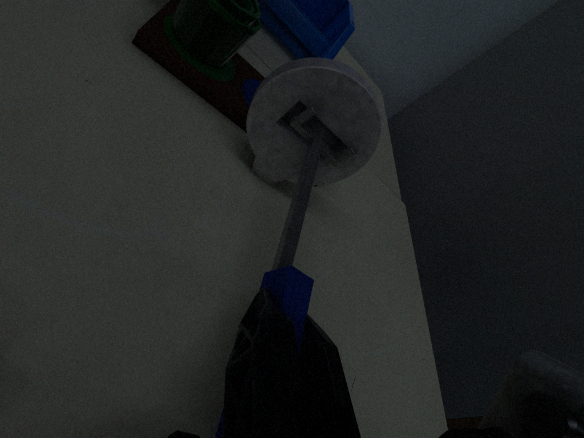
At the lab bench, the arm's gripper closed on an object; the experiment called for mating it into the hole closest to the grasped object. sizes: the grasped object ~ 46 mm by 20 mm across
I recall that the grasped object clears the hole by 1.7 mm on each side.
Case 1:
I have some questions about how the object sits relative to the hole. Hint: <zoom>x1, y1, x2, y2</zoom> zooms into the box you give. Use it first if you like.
<zoom>180, 30, 480, 330</zoom>
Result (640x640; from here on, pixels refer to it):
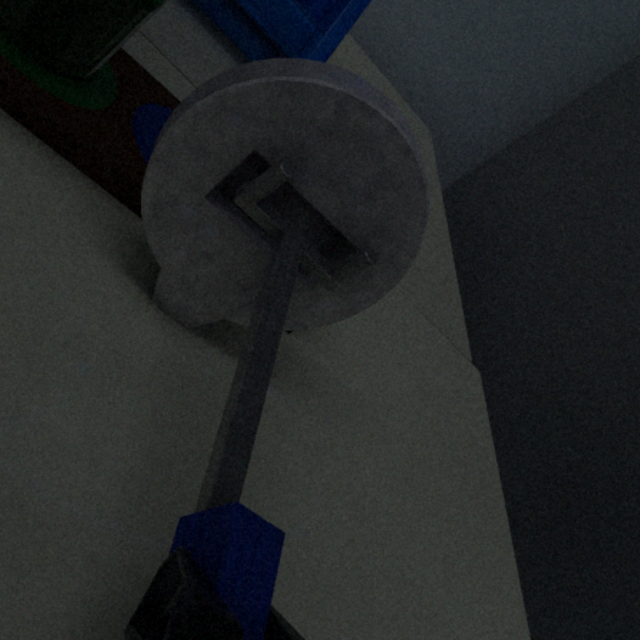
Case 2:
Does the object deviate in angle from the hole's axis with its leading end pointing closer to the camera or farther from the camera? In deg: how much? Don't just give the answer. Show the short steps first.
If it were straight, the object would be seen about 32° from end-on
It's seen about 40° from end-on
Its tail end leans 40 - 32 = 8° farther from the camera, so its leading end points closer to the camera
Final answer: 8 degrees closer
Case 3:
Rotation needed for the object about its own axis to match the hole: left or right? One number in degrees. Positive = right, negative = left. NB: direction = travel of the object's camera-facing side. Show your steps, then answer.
Across its leading end, its midline runs from (259, 172) to (353, 267)
Matched to the hole, that would run from (257, 173) to (355, 266)
So it's rolled about 1° right
Final answer: -1
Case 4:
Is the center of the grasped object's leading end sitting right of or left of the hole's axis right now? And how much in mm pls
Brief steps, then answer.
Leading end at (308, 222), hole at (282, 223)
Gap along the axis ≈ 7.2 mm
Pushed straight in, it lands at (309, 209)
Its miss has a component of 26.0 px right
Scale that way ≈ 3.06 px/mm
Offset = 26.0 / 3.06 = 8.5 mm
Final answer: 8.5 mm right
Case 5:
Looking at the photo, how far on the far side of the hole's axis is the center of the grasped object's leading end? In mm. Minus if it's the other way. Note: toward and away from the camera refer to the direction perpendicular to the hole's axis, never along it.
-5.4
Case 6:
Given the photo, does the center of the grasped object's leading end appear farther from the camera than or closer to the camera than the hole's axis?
Closer
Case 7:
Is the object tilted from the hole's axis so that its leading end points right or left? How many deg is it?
8 degrees right
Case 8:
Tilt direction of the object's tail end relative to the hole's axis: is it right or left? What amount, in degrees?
8 degrees left
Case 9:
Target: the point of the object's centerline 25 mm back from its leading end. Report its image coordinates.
(295, 276)
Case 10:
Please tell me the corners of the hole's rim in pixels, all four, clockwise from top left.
(203, 196), (254, 149), (357, 249), (306, 287)
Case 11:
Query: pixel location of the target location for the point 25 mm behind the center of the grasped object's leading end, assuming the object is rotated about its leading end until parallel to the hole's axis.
(307, 269)
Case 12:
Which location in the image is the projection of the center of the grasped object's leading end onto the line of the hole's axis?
(281, 236)
